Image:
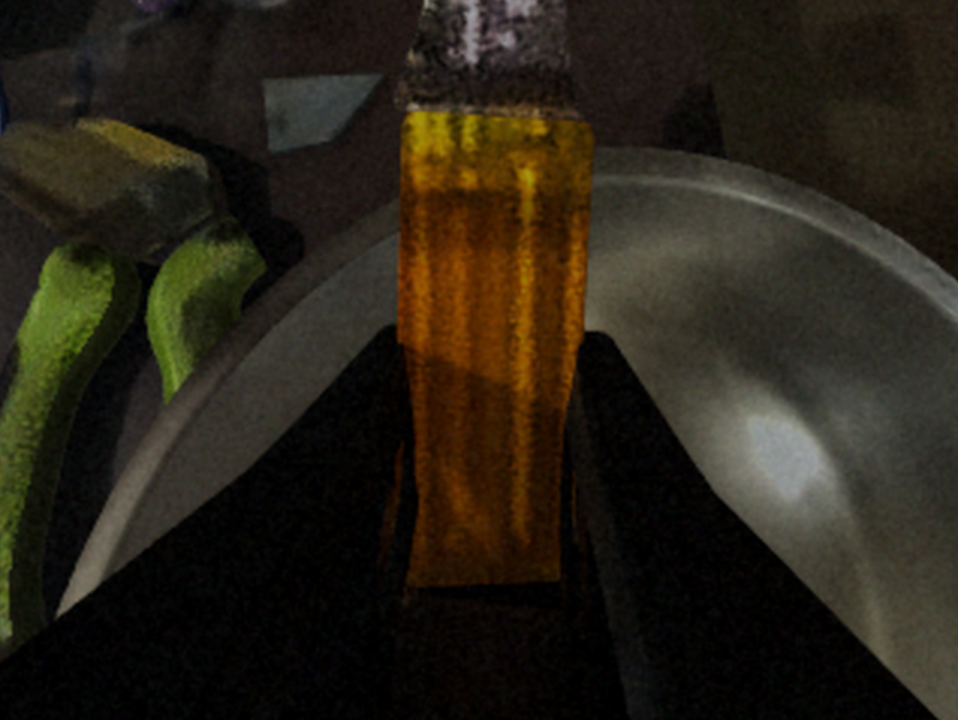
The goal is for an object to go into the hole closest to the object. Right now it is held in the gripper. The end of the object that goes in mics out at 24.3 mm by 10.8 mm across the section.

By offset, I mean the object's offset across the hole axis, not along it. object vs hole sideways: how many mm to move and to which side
4.1 mm, right
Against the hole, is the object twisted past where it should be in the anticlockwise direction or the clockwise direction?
anticlockwise
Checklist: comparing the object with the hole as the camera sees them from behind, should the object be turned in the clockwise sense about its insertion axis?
Yes
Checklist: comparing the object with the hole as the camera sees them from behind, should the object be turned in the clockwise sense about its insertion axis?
Yes
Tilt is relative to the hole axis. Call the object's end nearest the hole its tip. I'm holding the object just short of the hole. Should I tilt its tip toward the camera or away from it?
Toward the camera.
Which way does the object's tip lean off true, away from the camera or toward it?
Away
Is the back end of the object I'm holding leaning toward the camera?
Yes.
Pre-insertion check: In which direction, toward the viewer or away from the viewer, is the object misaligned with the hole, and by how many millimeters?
Toward the viewer, 4.5 mm
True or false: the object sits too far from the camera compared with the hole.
False
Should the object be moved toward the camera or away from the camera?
away from the camera
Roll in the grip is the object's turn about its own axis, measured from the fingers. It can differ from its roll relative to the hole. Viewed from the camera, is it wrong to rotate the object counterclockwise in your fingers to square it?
Yes
